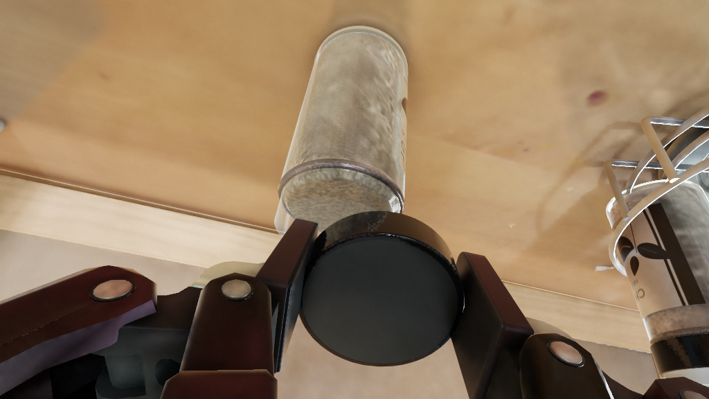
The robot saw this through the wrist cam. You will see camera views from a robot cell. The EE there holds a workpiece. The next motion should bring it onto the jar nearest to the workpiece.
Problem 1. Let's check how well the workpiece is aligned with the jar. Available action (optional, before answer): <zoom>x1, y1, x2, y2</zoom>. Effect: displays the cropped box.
<zoom>240, 59, 580, 399</zoom>
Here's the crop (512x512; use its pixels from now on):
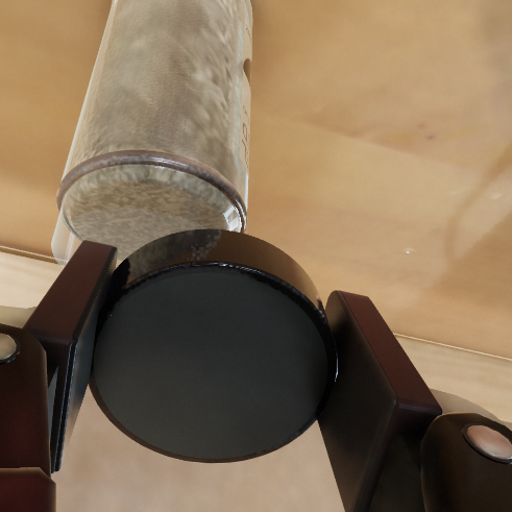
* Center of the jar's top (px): (144, 263)
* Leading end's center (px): (208, 330)
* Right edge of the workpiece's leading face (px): (322, 343)
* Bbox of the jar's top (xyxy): [50, 209, 238, 302]
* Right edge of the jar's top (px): (238, 273)
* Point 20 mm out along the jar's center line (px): (130, 353)
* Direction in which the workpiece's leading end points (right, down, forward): [0.06, -0.40, 0.91]
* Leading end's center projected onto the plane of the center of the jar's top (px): (213, 267)
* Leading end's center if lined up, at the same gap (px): (134, 324)
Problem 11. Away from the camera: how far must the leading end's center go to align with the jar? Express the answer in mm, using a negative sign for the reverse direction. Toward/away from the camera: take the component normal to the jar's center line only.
1.5
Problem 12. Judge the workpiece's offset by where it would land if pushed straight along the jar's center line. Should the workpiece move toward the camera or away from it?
away
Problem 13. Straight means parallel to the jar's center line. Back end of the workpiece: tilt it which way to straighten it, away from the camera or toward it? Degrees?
Away from the camera, 32°
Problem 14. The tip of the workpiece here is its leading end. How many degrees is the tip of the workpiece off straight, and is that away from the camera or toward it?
32°, away from the camera
